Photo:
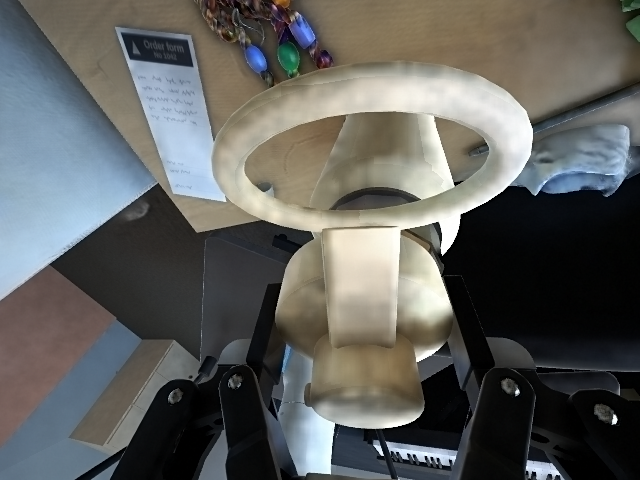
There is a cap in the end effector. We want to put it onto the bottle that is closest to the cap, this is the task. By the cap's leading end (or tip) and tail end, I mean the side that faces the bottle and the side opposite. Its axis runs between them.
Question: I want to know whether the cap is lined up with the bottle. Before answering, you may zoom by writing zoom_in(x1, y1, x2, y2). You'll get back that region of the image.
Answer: zoom_in(200, 160, 520, 480)
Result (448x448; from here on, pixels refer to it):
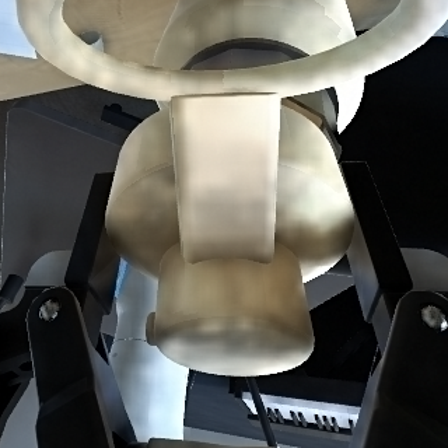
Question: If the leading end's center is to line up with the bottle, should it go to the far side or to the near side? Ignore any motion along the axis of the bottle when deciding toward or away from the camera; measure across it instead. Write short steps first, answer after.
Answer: Leading end at (222, 176), bottle at (245, 156)
Gap along the axis ≈ 13.6 mm
Pushed straight on, it lands at (226, 147)
Its miss has a component of 6.6 px to the near side
Scale that way ≈ 1.93 px/mm
Offset = 6.6 / 1.93 = 3.4 mm
So: Far side
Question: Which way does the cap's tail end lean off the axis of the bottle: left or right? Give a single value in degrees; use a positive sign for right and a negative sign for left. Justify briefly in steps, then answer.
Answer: Leading end at (222, 176)
30 mm back along its center line: (226, 261)
If it were straight, that would be at (211, 260)
The difference has a component of 15.1 px right
At about 3.7 px/mm, that's 15.1 / 3.7 = 4.1 mm
Its tail end leans asin(4.1 / 30) = 8° that way, so its leading end points left
So: +8
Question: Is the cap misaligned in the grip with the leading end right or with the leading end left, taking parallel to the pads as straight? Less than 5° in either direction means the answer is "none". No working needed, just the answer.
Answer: none
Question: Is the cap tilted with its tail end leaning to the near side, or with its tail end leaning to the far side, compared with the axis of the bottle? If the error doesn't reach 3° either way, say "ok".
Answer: ok
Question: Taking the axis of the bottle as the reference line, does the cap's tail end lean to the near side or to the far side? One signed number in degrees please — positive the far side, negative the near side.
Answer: 0
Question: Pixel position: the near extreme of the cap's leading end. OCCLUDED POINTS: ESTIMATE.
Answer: (229, 92)
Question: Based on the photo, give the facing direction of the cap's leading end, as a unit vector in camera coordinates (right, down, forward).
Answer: [0.08, -0.64, 0.76]
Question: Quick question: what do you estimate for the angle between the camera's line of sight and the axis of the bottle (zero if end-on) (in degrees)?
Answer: 46
